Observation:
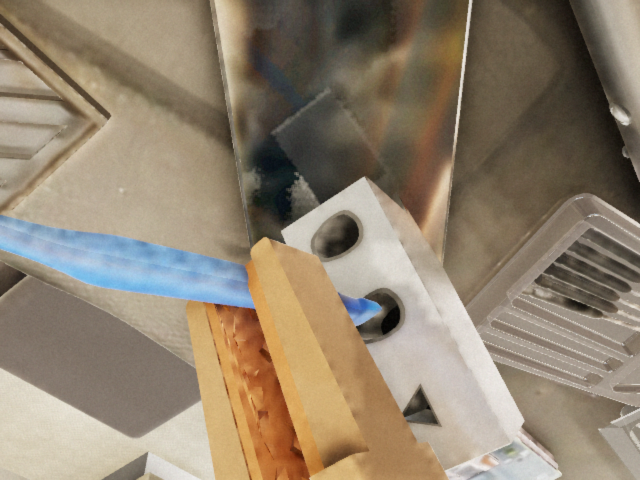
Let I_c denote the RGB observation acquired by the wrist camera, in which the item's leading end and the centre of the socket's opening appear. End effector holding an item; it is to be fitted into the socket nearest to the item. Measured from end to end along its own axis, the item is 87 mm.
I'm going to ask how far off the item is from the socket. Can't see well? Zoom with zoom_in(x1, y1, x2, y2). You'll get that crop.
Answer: zoom_in(320, 260, 420, 360)
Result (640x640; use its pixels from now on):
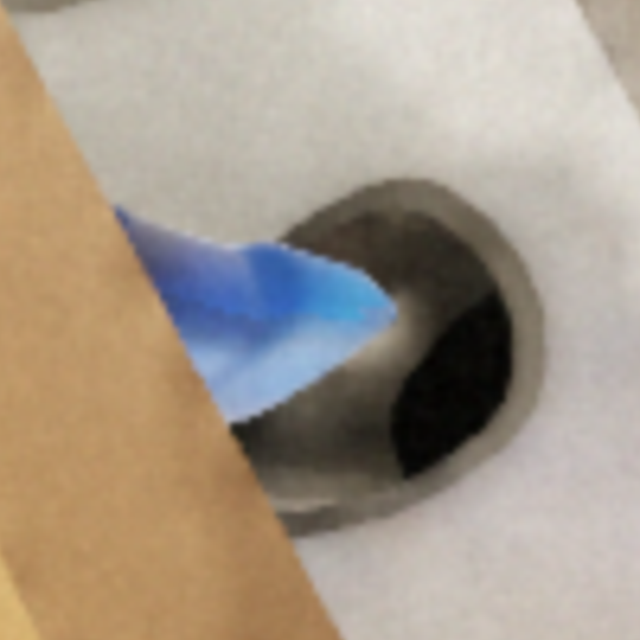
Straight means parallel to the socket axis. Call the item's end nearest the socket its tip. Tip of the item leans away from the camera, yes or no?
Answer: No
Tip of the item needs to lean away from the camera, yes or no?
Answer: Yes
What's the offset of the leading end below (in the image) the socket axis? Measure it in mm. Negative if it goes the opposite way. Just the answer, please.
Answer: 0
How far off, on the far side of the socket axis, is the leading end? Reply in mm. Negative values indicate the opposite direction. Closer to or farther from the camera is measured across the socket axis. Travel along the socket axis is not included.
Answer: 0
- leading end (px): (321, 354)
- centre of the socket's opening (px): (349, 363)
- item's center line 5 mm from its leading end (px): (249, 340)
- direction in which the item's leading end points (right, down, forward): [0.60, 0.22, 0.77]
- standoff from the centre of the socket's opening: 2 mm
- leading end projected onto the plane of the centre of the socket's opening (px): (338, 358)
